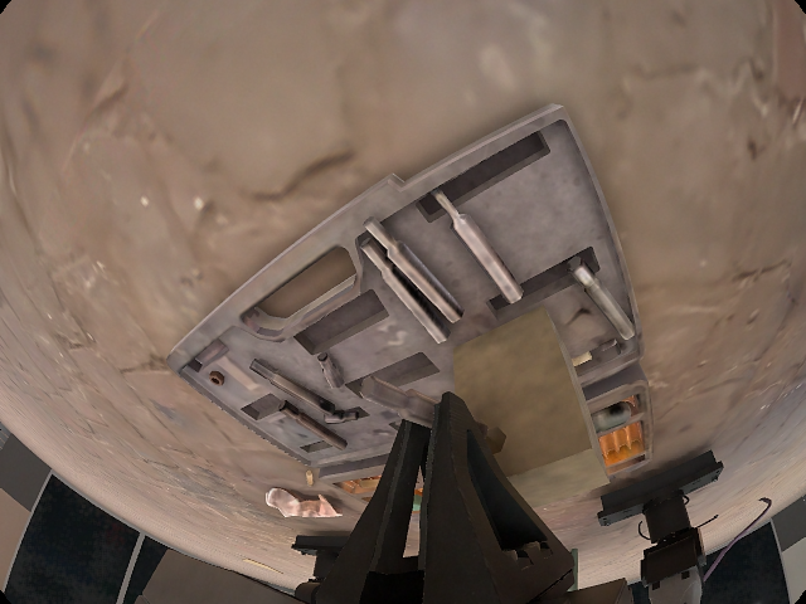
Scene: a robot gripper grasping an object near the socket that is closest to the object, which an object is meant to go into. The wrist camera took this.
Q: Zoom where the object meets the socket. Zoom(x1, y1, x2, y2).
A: zoom(430, 370, 560, 500)
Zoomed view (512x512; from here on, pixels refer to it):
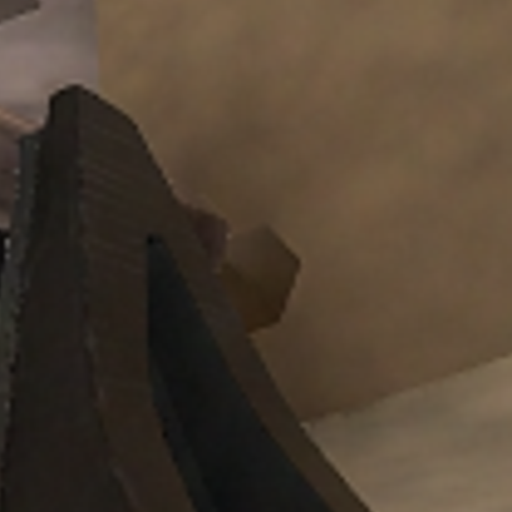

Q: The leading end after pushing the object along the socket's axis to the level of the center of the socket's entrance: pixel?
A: (206, 253)

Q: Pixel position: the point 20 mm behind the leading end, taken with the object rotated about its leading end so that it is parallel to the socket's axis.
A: (112, 165)

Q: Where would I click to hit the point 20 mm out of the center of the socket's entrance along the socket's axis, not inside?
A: (165, 210)

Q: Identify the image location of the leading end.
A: (194, 241)

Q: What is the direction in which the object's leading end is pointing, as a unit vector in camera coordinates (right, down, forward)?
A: [0.64, 0.46, 0.62]

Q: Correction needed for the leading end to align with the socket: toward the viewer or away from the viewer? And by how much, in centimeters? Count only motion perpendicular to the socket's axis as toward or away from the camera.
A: 0.73 cm toward

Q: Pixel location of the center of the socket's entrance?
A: (243, 282)

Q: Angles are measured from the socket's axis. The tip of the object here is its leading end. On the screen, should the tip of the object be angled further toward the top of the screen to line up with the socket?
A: No

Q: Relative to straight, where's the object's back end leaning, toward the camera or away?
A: It's leaning toward the camera.

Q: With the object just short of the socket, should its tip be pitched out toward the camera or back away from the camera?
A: Out toward the camera
